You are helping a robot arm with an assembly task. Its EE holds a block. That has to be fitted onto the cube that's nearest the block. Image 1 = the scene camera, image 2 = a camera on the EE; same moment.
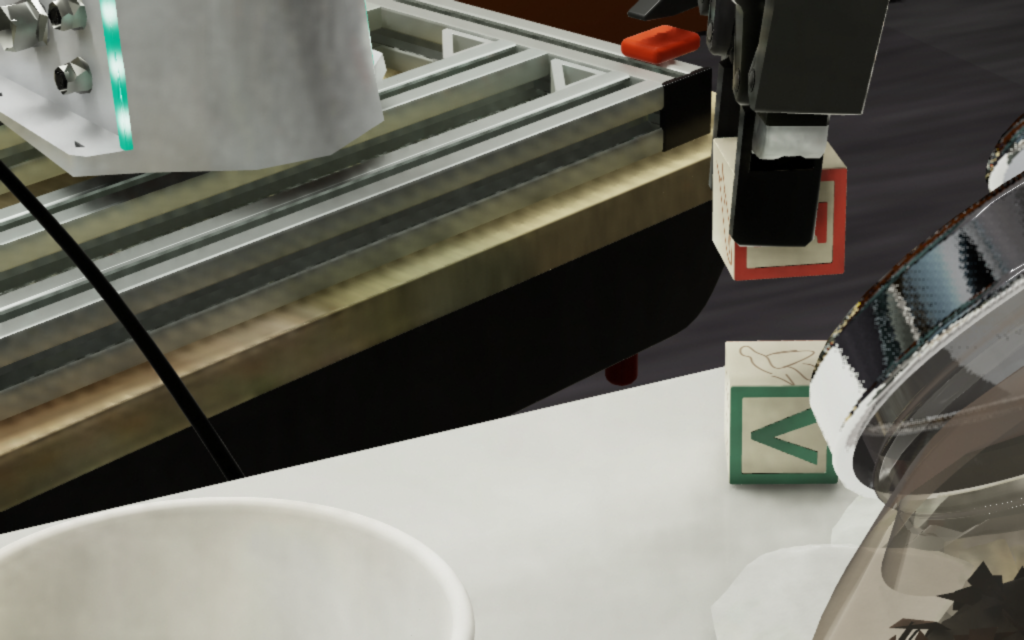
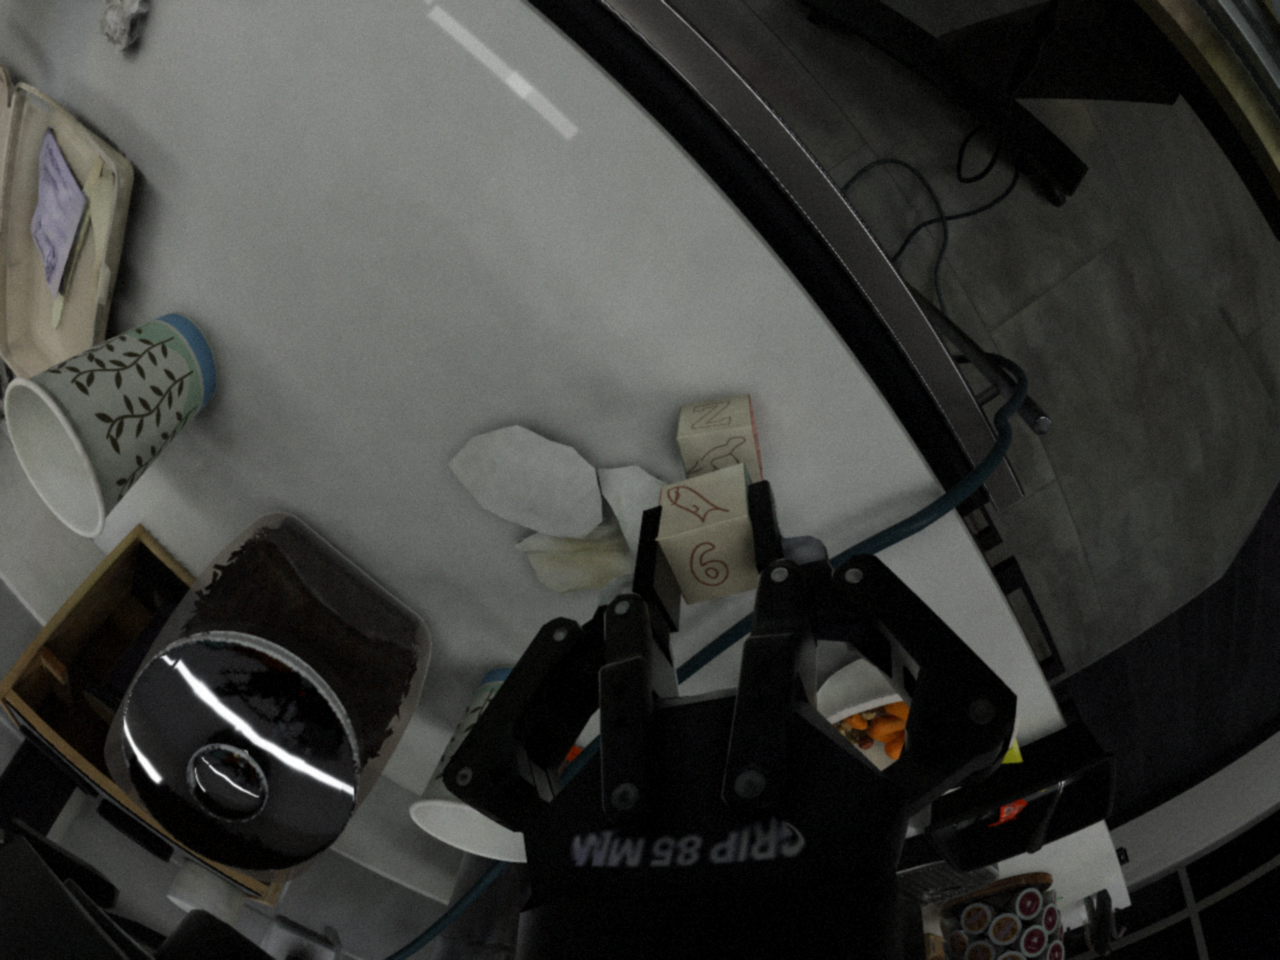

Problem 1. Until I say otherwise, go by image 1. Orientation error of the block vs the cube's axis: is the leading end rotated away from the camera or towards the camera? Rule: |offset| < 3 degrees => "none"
none
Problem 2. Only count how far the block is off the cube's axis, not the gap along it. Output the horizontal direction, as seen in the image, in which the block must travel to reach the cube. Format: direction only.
right
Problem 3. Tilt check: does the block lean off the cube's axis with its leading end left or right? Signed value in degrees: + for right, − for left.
0
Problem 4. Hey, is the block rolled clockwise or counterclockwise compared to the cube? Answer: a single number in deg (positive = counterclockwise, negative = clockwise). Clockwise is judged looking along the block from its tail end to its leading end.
9
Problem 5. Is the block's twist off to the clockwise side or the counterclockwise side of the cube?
counterclockwise
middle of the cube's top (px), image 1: (781, 362)
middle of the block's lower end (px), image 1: (777, 257)
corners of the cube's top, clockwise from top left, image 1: (724, 340), (832, 339), (841, 385), (729, 386)
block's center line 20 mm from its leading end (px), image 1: (778, 186)
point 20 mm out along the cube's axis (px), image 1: (783, 294)
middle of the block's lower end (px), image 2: (716, 507)
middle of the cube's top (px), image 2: (721, 464)
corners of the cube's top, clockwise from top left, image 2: (675, 438), (753, 425), (764, 488), (691, 499)
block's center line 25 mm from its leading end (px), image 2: (716, 554)
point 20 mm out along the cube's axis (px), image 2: (721, 492)
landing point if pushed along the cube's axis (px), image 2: (717, 460)
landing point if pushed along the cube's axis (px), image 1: (775, 364)
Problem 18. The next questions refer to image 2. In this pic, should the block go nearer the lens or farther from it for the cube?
Farther
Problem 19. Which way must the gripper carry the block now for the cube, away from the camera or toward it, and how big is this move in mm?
Away from the camera, 1.6 mm.
